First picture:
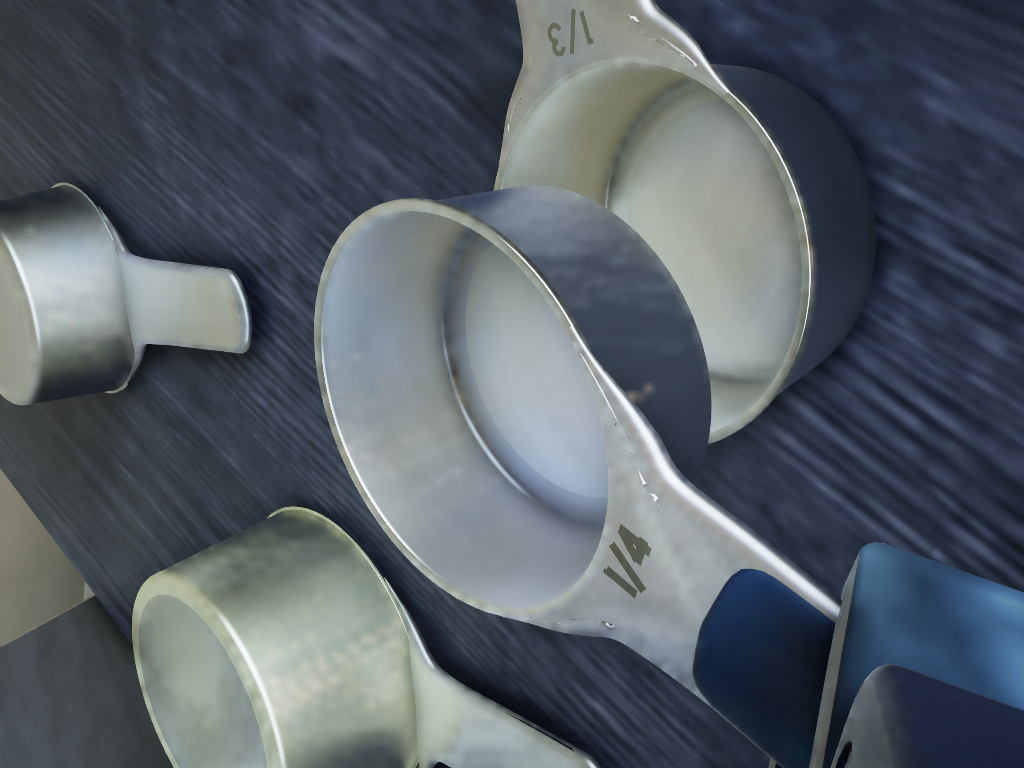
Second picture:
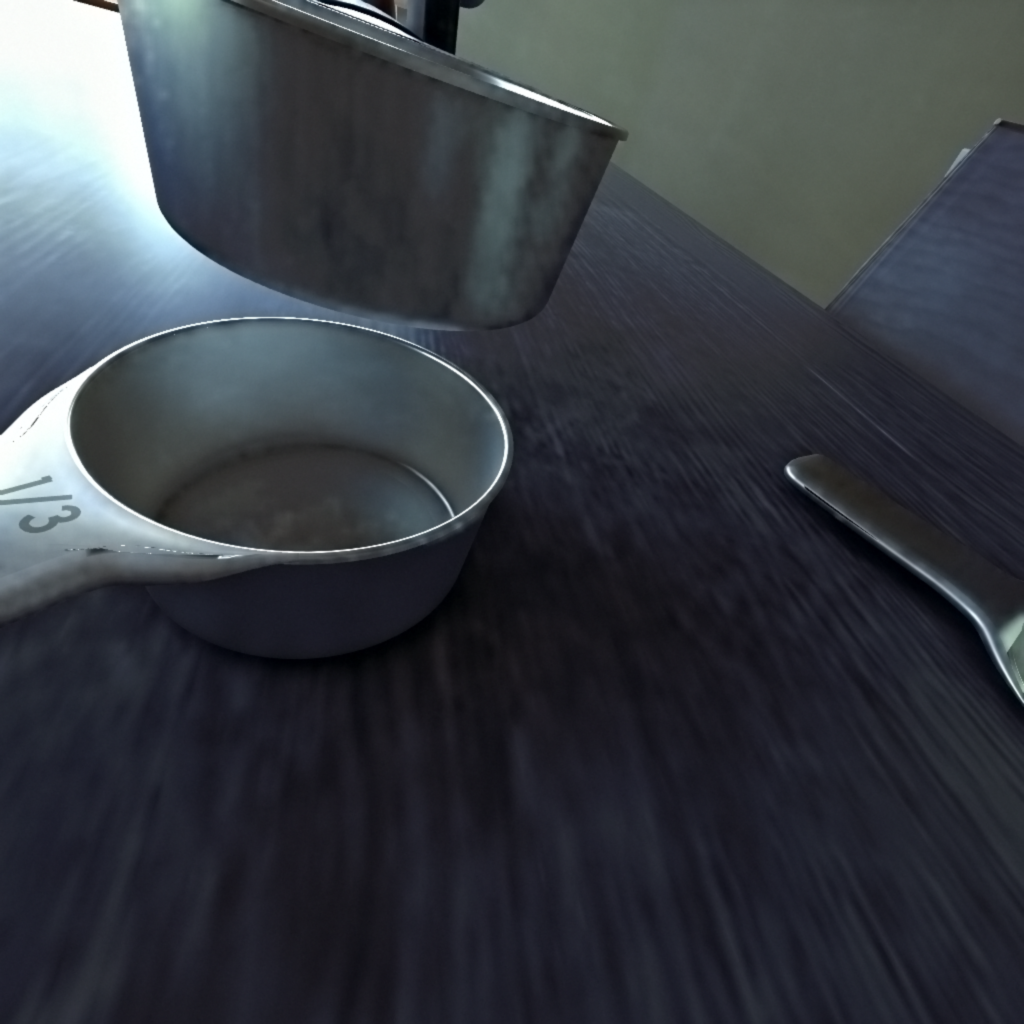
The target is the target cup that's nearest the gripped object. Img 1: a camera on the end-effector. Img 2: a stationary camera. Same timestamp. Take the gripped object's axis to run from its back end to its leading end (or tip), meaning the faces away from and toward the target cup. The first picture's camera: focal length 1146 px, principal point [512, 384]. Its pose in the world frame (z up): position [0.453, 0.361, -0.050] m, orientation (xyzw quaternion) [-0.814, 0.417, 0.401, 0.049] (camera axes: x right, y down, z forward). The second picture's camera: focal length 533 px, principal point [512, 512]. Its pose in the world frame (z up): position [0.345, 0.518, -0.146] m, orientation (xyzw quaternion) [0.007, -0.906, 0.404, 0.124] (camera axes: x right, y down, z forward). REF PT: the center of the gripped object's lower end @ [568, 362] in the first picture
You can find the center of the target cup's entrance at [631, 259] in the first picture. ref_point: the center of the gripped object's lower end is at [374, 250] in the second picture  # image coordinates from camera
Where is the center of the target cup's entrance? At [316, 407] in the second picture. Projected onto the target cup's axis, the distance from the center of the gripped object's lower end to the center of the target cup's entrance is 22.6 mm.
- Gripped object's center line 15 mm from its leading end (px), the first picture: [497, 394]
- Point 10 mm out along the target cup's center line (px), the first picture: [592, 271]
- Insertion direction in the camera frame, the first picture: [0.69, -0.25, 0.67]
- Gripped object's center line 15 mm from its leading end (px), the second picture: [388, 135]
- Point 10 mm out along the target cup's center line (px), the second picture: [315, 350]
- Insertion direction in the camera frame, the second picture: [-0.23, 0.73, 0.64]
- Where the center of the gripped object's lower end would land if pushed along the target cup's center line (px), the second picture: [366, 382]
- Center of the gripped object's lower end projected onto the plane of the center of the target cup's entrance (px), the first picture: [658, 329]
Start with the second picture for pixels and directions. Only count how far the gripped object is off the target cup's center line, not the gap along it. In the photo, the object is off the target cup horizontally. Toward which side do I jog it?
The left side
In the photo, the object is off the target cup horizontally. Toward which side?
The right side
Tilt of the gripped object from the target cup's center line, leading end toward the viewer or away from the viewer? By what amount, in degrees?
Toward, 1 degree
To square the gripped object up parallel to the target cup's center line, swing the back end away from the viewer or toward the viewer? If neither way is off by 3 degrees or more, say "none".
none
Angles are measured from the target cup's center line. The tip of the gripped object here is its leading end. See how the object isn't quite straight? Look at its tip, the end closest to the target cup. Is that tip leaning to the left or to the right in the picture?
Left
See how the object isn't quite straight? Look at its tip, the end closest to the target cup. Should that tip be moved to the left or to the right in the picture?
Right
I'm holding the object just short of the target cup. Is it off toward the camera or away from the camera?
It's off away from the camera.
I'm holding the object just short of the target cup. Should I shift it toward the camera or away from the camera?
I should shift it toward the camera.
